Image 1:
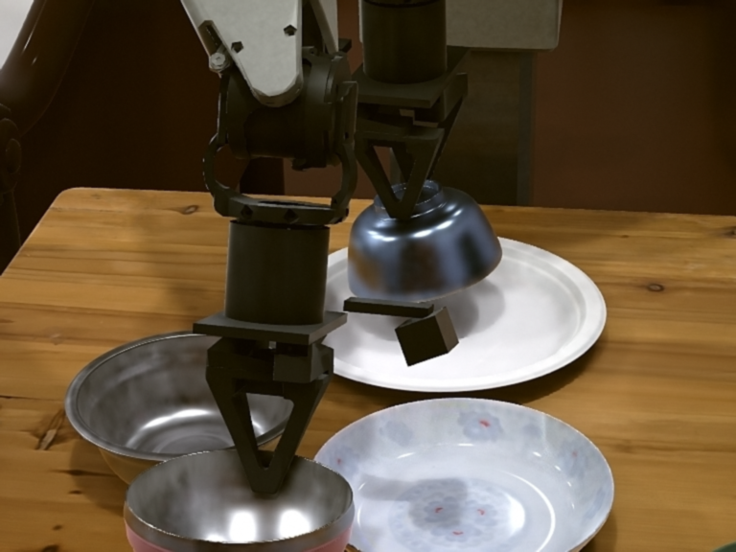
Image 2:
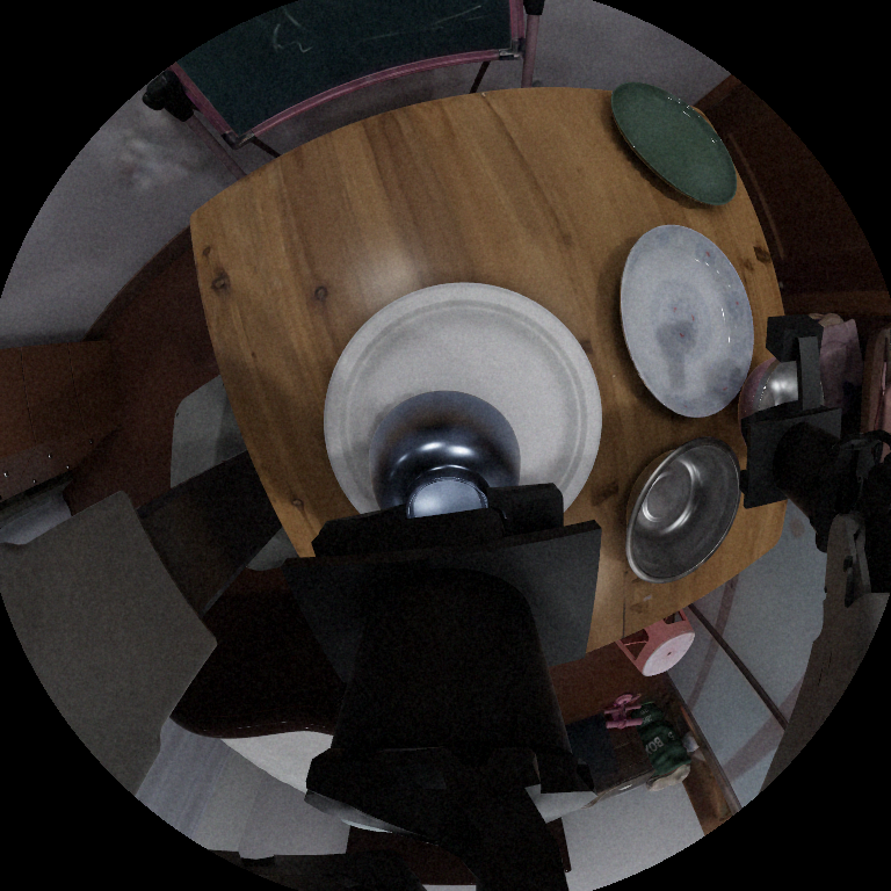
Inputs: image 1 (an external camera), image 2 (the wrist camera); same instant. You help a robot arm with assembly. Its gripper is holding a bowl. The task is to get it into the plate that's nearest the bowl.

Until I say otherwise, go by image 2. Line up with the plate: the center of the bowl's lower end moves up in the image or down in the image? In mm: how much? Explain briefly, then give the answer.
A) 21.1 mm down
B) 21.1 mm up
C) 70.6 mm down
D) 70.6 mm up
Leading end at [444, 462], plate at [467, 430]
Gap along the axis ≈ 16.8 mm
Pushed straight in, it lands at [444, 456]
Its miss has a component of 25.7 px down in the image
Scale that way ≈ 1.22 px/mm
Offset = 25.7 / 1.22 = 21.1 mm
=> B
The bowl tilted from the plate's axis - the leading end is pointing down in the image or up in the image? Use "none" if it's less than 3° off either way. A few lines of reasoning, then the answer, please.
Leading end at [444, 462]
50 mm back along its center line: [447, 502]
If it were straight, that would be at [444, 487]
The difference has a component of 15.7 px down in the image
At about 1.5 px/mm, that's 15.7 / 1.5 = 10.5 mm
Its back end leans asin(10.5 / 50) = 12° that way, so its leading end points up in the image
=> up
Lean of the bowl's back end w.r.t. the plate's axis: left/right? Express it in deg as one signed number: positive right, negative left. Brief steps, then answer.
Leading end at [444, 462]
50 mm back along its center line: [447, 502]
If it were straight, that would be at [444, 487]
The difference has a component of 3.0 px right
At about 1.64 px/mm, that's 3.0 / 1.64 = 1.8 mm
Its back end leans asin(1.8 / 50) = 2° that way, so its leading end points left
=> 2
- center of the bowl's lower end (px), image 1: [425, 268]
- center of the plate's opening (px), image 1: [441, 305]
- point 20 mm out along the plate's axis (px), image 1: [441, 280]
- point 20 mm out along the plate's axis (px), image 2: [468, 436]
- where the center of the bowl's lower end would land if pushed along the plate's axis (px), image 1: [425, 289]
